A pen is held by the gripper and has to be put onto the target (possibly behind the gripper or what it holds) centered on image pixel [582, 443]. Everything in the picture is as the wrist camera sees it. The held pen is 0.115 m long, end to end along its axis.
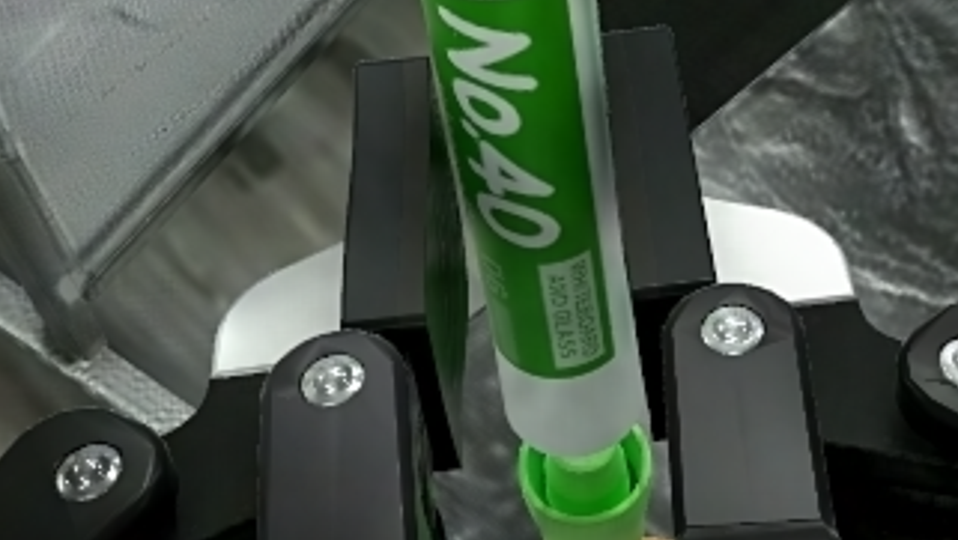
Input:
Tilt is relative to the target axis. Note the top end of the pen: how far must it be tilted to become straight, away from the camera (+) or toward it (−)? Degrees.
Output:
-4°

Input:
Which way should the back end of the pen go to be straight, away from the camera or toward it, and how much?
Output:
Toward the camera, 4 degrees.

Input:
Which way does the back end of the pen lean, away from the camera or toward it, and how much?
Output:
Away from the camera, 4 degrees.
